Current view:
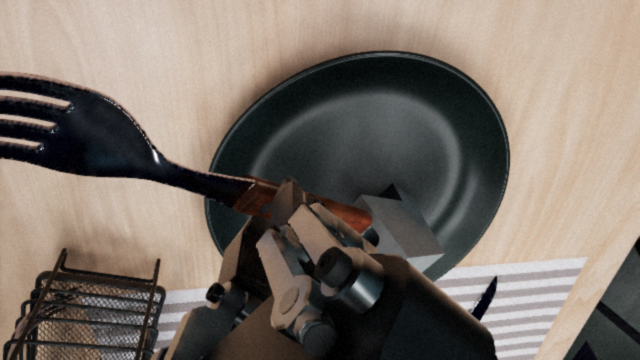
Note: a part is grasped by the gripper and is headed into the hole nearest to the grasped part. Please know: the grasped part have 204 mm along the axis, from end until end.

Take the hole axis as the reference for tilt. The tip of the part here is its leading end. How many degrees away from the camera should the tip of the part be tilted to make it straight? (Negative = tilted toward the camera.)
-2°
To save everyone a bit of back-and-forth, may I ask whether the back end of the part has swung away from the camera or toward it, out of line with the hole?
Toward
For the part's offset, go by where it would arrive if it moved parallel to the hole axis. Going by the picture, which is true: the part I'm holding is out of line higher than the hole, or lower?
higher
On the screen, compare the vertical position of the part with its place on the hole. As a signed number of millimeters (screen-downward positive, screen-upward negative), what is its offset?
-10 mm
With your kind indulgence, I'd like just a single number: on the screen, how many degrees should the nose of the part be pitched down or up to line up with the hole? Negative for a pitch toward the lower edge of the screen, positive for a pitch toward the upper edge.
+6°
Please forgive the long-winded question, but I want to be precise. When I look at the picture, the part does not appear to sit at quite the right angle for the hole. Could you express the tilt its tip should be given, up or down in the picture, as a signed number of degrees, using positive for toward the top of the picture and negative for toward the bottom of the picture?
+6°
